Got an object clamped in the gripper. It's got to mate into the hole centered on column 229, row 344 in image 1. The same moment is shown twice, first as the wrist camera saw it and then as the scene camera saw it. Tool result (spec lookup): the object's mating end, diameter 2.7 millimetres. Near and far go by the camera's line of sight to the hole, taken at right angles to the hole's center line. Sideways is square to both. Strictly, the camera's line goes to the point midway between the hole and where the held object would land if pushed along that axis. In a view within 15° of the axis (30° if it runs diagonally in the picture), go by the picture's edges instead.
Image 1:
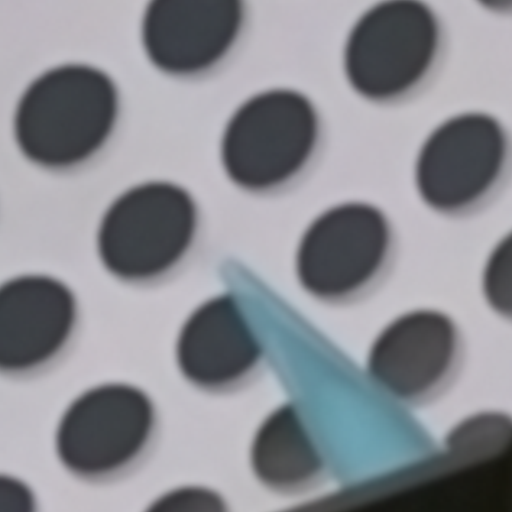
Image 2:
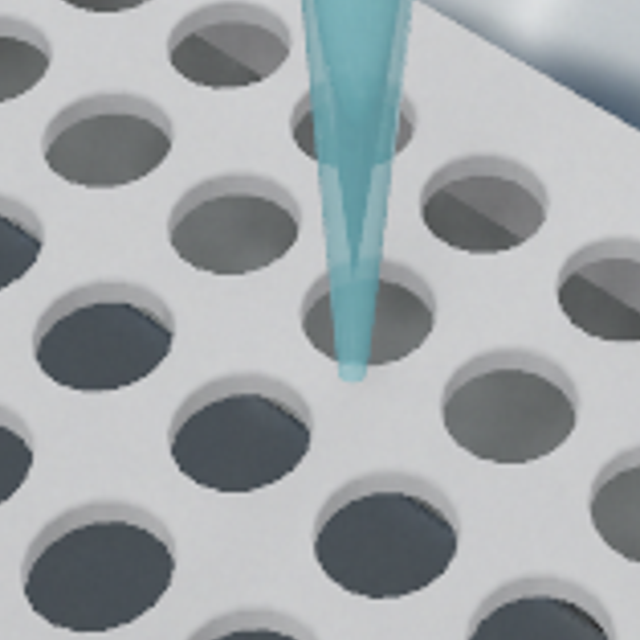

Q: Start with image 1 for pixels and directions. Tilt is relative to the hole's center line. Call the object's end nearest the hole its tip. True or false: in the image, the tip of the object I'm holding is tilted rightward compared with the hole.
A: True
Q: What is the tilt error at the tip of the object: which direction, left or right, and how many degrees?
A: Right, 1.9°
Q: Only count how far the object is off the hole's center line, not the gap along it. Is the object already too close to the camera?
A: Yes
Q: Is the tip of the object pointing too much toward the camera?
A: No
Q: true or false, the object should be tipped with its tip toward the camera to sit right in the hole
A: true
